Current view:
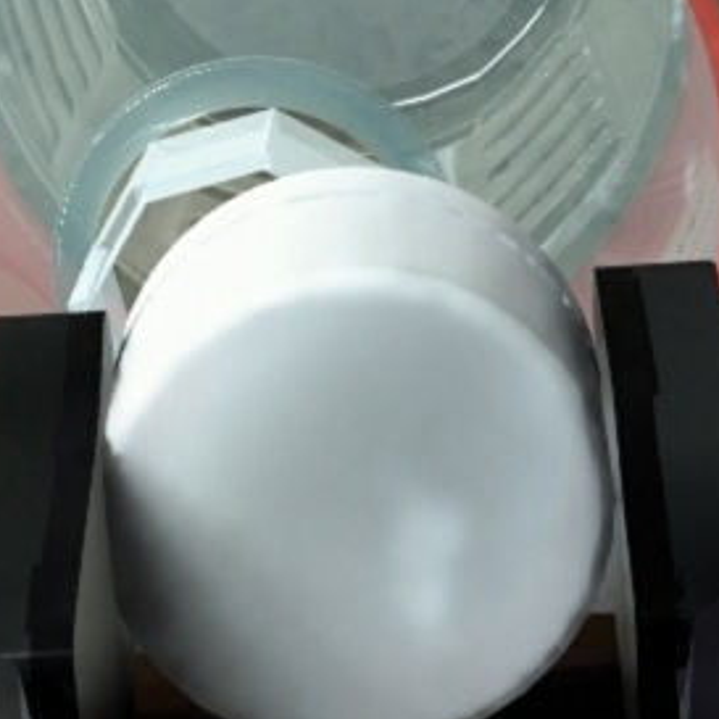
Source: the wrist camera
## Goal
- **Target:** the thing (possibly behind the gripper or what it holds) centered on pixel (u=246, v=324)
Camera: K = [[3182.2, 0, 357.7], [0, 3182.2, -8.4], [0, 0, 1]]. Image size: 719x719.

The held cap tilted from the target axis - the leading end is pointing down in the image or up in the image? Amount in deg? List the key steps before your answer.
Leading end at [357, 399]
20 mm back along its center line: [348, 516]
If it were straight, that would be at [354, 491]
The difference has a component of 25.6 px down in the image
At about 16.73 px/mm, that's 25.6 / 16.73 = 1.5 mm
Its rear end leans asin(1.5 / 20) = 4° that way, so its leading end points up in the image
Answer: Up, 4 deg
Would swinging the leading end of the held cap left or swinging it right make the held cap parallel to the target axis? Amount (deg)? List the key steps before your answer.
Leading end at [357, 399]
20 mm back along its center line: [348, 516]
If it were straight, that would be at [354, 491]
The difference has a component of 6.0 px left
At about 17.28 px/mm, that's 6.0 / 17.28 = 0.3 mm
Its rear end leans asin(0.3 / 20) = 1° that way, so its leading end points right
Answer: Left, 1 deg
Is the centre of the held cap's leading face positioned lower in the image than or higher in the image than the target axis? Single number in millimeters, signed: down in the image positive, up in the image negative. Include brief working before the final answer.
Leading end at [357, 399], target at [246, 324]
Gap along the axis ≈ 25.9 mm
Pushed straight on, it lands at [360, 304]
Its miss has a component of 21.0 px up in the image
Scale that way ≈ 13.53 px/mm
Offset = 21.0 / 13.53 = 1.6 mm
Answer: -1.6
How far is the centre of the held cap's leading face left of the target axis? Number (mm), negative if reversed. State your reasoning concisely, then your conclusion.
Leading end at [357, 399], target at [246, 324]
Gap along the axis ≈ 25.9 mm
Pushed straight on, it lands at [360, 304]
Its miss has a component of 113.9 px right
Scale that way ≈ 13.86 px/mm
Offset = 113.9 / 13.86 = 8.2 mm
Answer: -8.2
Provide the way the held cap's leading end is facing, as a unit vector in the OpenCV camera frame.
[0.03, -0.21, 0.98]
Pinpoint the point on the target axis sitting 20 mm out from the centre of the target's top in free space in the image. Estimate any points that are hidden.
[233, 398]
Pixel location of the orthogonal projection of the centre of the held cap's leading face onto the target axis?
[229, 422]
